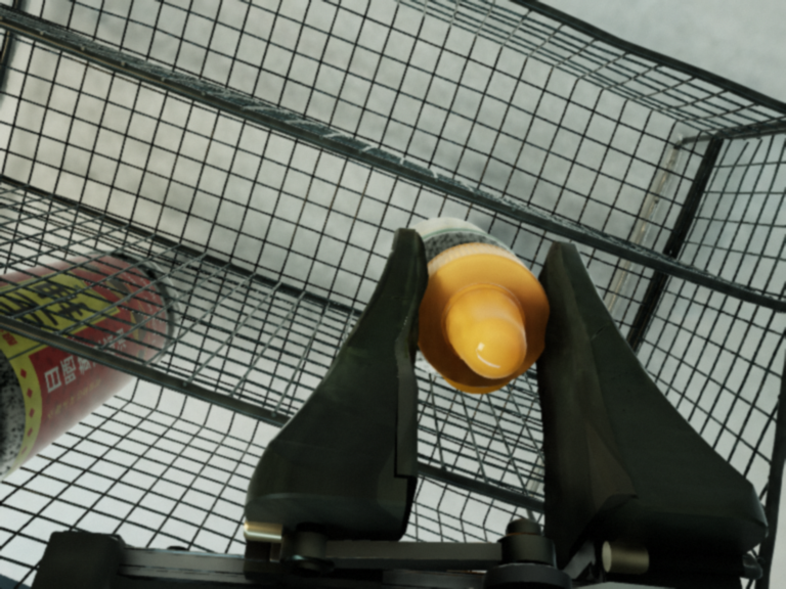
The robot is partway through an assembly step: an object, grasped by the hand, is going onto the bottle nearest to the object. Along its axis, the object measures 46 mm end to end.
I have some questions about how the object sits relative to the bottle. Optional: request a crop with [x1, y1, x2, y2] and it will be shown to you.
[310, 110, 700, 500]
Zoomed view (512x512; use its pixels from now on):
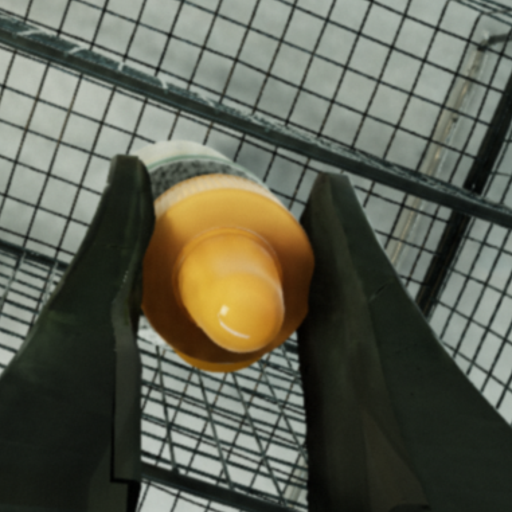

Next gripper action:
Move the object 4 mm right and 16 mm down in the image. Then guide it straight on.

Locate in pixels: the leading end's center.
(215, 256)

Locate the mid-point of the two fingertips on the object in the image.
(223, 198)

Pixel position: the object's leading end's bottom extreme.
(214, 337)

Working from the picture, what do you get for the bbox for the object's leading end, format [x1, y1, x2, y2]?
[132, 173, 299, 337]

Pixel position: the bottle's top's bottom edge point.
(220, 373)

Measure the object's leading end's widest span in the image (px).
168

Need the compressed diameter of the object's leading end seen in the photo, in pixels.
163

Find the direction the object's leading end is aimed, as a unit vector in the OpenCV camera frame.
[0.03, -0.17, 0.99]

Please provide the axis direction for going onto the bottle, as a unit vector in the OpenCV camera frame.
[0.00, -0.17, 0.99]

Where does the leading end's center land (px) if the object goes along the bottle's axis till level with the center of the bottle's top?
(204, 238)
